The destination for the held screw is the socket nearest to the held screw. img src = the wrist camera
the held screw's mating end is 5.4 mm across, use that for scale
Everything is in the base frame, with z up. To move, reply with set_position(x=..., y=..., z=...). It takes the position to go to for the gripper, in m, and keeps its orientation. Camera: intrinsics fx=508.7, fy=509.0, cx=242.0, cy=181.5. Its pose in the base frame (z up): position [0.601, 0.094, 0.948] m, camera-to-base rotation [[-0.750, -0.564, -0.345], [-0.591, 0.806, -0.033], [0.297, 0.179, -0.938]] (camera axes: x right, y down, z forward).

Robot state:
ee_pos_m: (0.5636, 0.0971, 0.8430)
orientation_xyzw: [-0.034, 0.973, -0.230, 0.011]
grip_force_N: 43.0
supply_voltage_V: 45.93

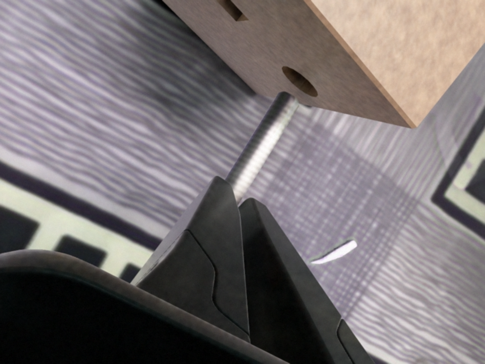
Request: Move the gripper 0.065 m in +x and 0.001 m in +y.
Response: set_position(x=0.6286, y=0.0981, z=0.8430)
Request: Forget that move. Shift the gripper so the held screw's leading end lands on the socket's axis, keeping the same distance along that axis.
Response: set_position(x=0.5657, y=0.0970, z=0.8479)
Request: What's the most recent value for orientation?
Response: [-0.034, 0.973, -0.230, 0.011]
